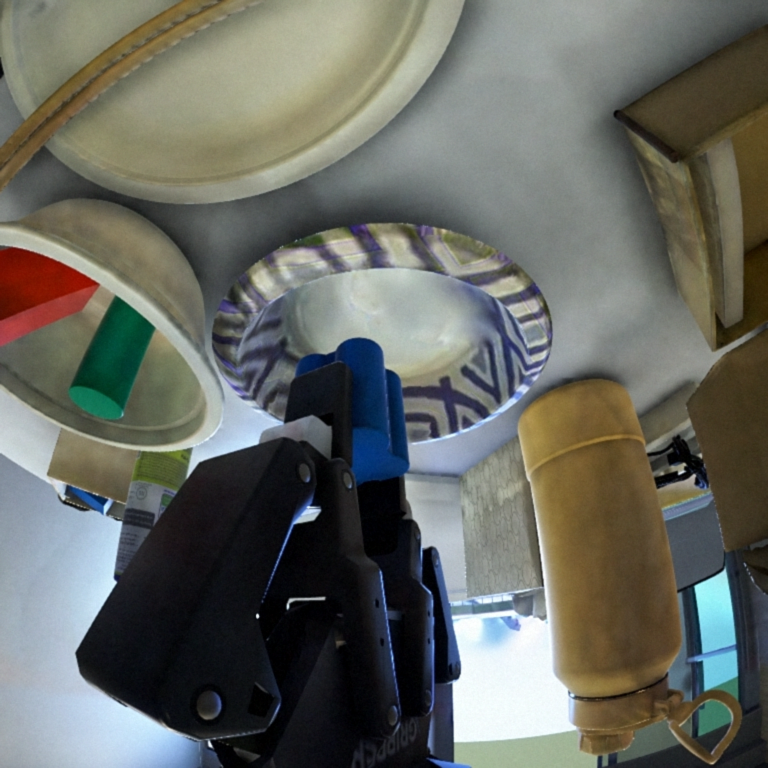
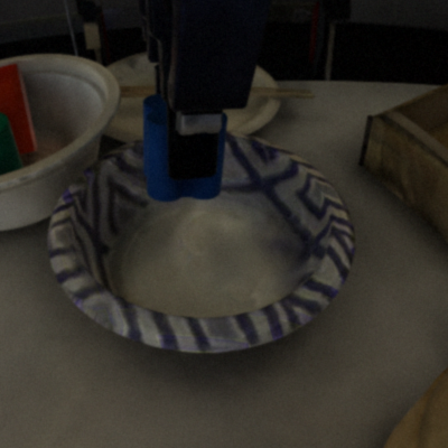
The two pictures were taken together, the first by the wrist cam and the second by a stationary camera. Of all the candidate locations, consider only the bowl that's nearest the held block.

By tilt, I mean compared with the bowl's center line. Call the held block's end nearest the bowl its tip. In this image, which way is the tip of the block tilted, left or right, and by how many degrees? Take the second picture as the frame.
Left, 4 degrees

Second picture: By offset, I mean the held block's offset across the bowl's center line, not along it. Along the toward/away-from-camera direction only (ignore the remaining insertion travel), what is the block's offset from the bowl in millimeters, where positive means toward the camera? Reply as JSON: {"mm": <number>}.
{"mm": -15.7}

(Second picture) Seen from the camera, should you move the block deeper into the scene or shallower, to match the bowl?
Shallower

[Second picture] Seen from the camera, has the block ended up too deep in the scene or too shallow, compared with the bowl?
Too deep

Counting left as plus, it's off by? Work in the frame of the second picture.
9.5 mm

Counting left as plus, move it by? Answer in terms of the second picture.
-9.5 mm

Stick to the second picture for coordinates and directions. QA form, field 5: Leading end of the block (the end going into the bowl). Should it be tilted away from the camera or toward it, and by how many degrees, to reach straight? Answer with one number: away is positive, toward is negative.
7°

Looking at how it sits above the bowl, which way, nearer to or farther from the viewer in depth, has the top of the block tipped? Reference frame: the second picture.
Away from the viewer

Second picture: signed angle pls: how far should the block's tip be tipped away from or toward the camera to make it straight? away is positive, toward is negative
+7°
